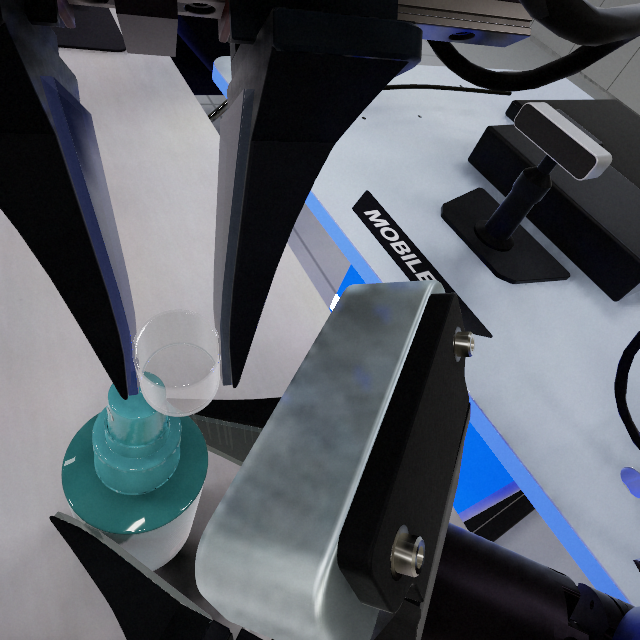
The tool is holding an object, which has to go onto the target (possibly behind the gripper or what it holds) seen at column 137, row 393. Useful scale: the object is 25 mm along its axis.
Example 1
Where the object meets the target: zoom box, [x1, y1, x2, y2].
[60, 240, 310, 490]
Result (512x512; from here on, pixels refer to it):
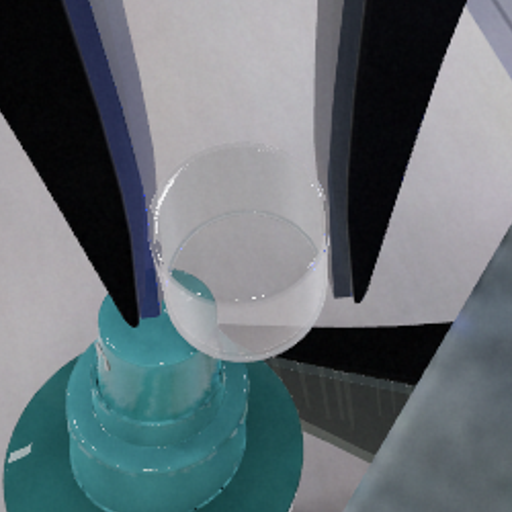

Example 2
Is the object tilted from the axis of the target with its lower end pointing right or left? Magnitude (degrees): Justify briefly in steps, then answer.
Lower end at x=247, y=284
20 mm back along its center line: x=242, y=234
If it were straight, that would be at x=259, y=195
The difference has a component of 15.1 px left
At about 9.05 px/mm, that's 15.1 / 9.05 = 1.7 mm
Its top leans asin(1.7 / 20) = 5° that way, so its lower end points right
Final answer: 5° right

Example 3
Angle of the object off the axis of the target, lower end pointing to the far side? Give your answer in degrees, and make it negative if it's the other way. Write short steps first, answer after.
Lower end at x=247, y=284
20 mm back along its center line: x=242, y=234
If it were straight, that would be at x=259, y=195
The difference has a component of 36.2 px to the near side
At about 7.17 px/mm, that's 36.2 / 7.17 = 5.0 mm
Its top leans asin(5.0 / 20) = 14° that way, so its lower end points to the far side
Final answer: 14

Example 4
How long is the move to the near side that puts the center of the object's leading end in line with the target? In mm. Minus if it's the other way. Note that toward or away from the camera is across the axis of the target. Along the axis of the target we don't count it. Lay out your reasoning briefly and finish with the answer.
Lower end at x=247, y=284, target at x=158, y=313
Gap along the axis ≈ 3.1 mm
Pushed straight on, it lands at x=245, y=296
Its miss has a component of 19.4 px to the far side
Scale that way ≈ 6.69 px/mm
Offset = 19.4 / 6.69 = 2.9 mm
Final answer: 2.9
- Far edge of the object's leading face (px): x=249, y=211
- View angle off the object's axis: 16°
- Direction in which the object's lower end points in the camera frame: [-0.24, 0.39, 0.89]
